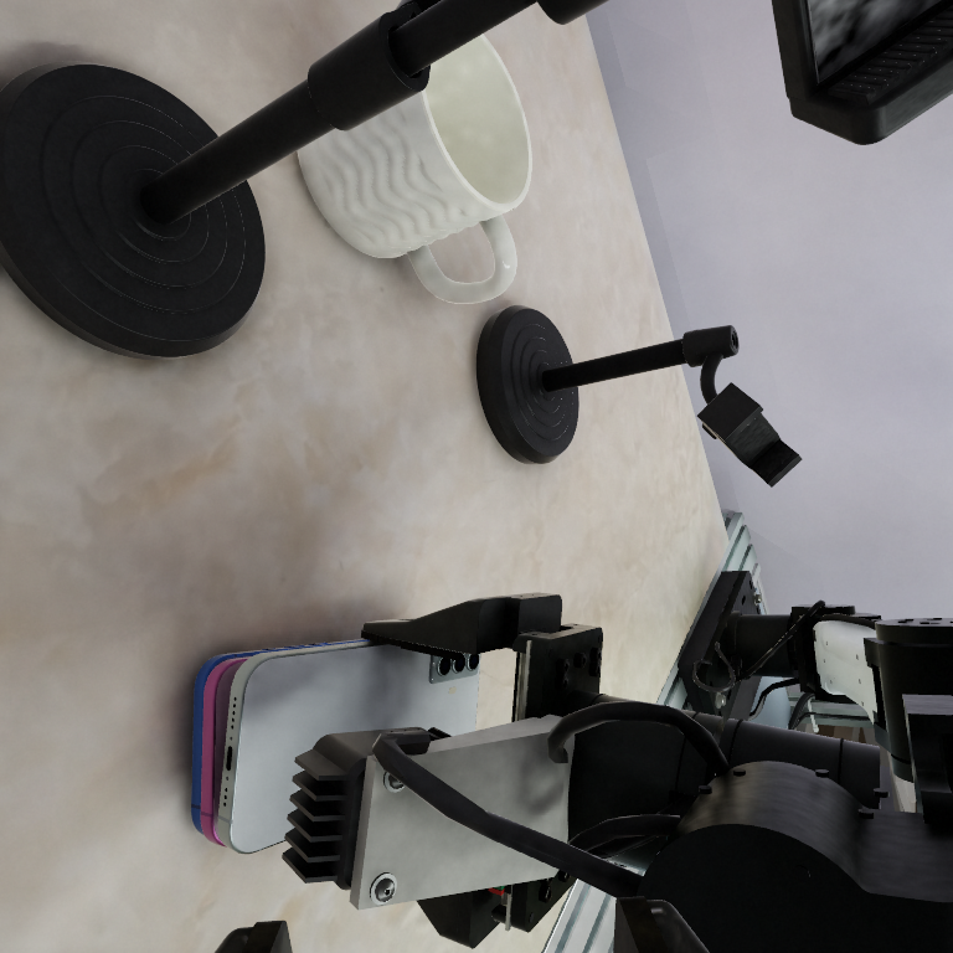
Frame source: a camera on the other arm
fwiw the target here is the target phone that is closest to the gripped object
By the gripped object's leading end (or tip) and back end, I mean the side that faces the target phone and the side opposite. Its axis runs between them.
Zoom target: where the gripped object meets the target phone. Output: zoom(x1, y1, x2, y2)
zoom(0, 363, 590, 953)
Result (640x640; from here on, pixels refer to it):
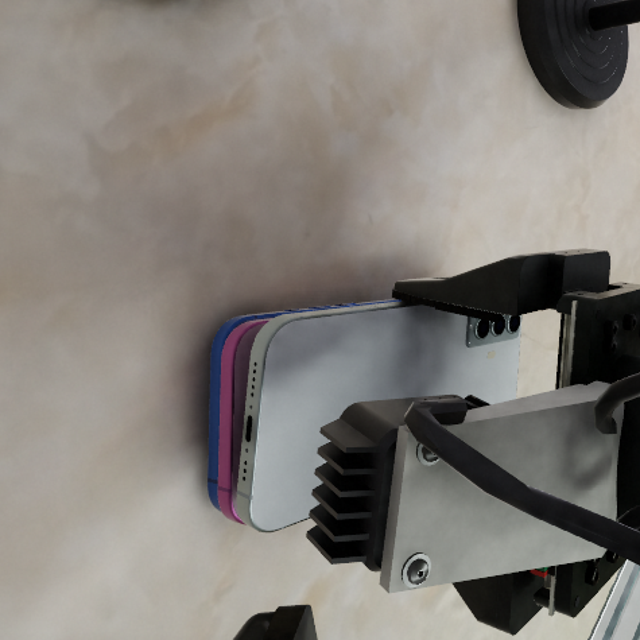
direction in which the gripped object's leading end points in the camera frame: [-0.81, -0.02, 0.59]
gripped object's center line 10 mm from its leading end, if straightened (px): (416, 390)
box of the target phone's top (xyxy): [228, 294, 493, 537]
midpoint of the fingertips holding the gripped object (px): (394, 381)
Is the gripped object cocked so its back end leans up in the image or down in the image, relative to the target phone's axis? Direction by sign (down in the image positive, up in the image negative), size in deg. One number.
7
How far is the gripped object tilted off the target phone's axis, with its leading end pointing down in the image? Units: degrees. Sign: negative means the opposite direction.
-7
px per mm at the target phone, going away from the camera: 1.7
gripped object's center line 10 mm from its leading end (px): (416, 393)
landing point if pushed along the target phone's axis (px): (368, 384)
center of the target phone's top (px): (383, 393)
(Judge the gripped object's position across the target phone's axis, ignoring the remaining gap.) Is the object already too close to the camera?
Yes
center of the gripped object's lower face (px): (398, 388)
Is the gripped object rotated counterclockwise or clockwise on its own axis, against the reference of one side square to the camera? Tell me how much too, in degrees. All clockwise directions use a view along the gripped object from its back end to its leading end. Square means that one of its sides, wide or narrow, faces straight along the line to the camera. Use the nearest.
counterclockwise, 20°
